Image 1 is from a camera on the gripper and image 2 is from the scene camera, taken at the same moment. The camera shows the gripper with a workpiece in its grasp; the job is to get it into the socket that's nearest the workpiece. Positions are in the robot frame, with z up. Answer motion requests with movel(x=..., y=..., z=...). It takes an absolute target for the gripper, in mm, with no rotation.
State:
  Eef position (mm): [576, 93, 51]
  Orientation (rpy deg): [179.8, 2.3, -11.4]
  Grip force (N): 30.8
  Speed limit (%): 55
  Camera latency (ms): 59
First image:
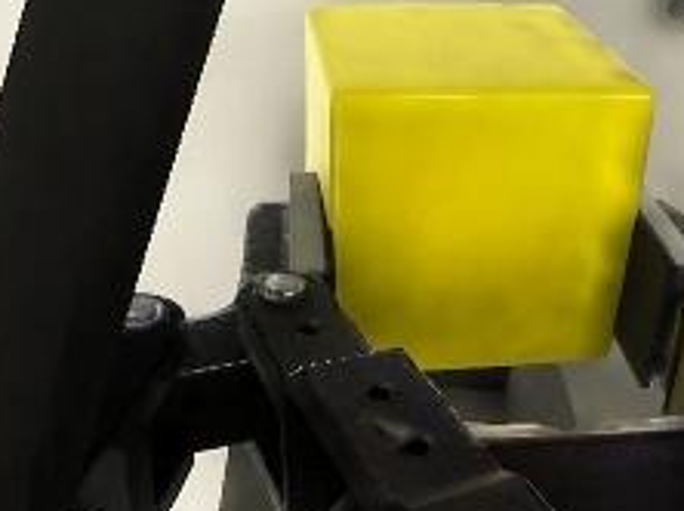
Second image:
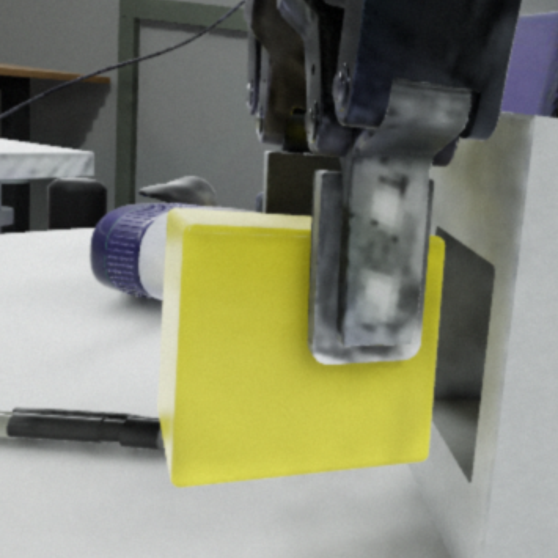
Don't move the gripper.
movel(x=576, y=93, z=51)
